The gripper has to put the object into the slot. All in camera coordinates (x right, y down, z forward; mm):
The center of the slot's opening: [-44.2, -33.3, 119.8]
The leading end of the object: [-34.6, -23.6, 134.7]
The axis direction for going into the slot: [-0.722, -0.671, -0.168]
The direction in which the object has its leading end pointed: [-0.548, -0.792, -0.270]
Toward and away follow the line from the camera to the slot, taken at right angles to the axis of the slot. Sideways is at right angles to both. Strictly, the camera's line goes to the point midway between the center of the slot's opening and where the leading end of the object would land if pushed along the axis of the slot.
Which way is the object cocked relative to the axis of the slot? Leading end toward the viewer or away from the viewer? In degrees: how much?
Toward, 7 degrees
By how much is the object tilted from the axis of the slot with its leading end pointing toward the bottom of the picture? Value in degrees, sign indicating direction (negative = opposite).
-12
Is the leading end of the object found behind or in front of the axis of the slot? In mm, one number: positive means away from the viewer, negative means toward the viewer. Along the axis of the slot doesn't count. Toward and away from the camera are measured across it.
12.3
